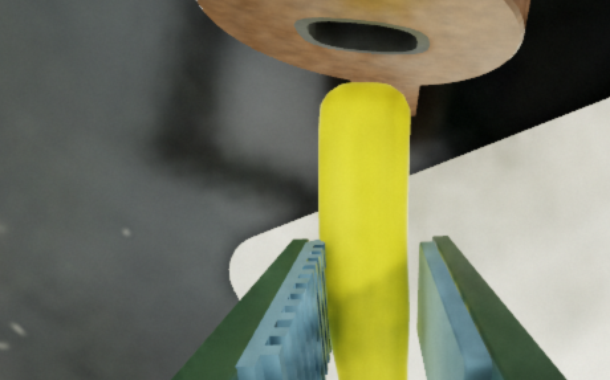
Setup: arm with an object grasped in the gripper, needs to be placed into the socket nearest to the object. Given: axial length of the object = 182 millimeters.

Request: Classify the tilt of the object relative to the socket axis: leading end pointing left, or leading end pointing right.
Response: left
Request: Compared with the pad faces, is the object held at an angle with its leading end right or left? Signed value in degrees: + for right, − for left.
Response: -2
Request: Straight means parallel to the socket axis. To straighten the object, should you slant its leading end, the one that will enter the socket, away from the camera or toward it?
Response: toward
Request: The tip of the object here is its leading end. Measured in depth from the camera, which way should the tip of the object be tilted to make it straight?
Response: Toward the camera
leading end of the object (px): (360, 84)
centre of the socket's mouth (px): (362, 38)
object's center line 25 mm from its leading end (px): (366, 203)
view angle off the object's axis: 63°
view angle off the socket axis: 71°
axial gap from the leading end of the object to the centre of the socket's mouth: 0.0083 m
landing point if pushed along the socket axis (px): (363, 39)
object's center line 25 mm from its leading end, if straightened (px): (350, 205)
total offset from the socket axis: 0.0005 m
